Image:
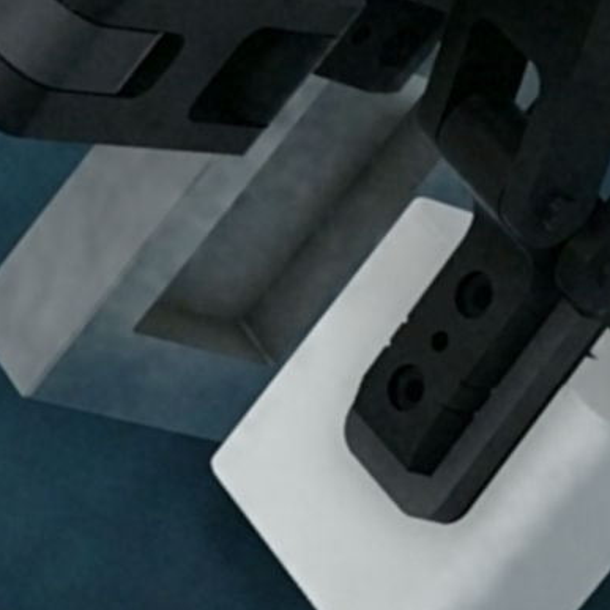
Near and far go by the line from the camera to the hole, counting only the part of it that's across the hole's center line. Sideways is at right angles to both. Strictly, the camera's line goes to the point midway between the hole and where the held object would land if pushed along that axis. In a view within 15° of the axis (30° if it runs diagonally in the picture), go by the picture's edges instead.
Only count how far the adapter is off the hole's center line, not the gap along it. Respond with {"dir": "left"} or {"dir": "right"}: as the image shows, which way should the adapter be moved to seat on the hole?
{"dir": "right"}
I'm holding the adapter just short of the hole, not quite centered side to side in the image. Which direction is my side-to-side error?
Leftward.
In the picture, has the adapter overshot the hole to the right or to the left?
It has overshot to the left.
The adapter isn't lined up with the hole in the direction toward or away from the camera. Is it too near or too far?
Too far
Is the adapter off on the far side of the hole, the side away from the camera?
Yes
